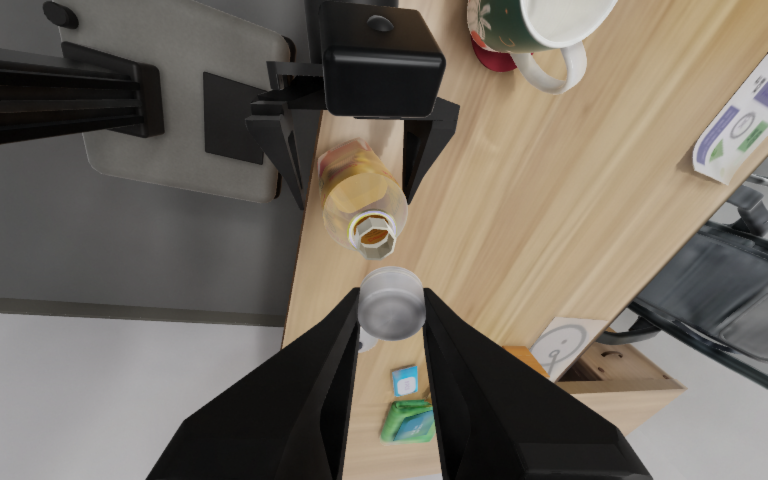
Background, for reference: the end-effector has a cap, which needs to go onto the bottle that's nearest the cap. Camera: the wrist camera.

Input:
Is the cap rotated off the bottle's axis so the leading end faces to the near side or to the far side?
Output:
Far side

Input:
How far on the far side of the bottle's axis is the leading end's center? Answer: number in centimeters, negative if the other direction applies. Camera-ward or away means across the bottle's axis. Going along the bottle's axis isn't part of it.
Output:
0.5

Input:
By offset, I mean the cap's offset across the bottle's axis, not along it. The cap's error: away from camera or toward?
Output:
Away from the camera.

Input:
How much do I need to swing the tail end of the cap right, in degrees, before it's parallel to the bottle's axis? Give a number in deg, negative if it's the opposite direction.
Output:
11.4

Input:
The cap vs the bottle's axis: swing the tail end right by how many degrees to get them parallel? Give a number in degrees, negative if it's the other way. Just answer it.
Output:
11.4
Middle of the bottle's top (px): [376, 244]
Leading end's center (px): [391, 293]
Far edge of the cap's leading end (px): [398, 316]
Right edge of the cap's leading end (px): [422, 286]
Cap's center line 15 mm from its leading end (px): [391, 316]
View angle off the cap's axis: 39.1°
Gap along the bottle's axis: 3.7 cm
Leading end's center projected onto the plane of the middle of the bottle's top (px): [377, 251]
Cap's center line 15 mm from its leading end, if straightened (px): [399, 317]
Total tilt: 12.8°
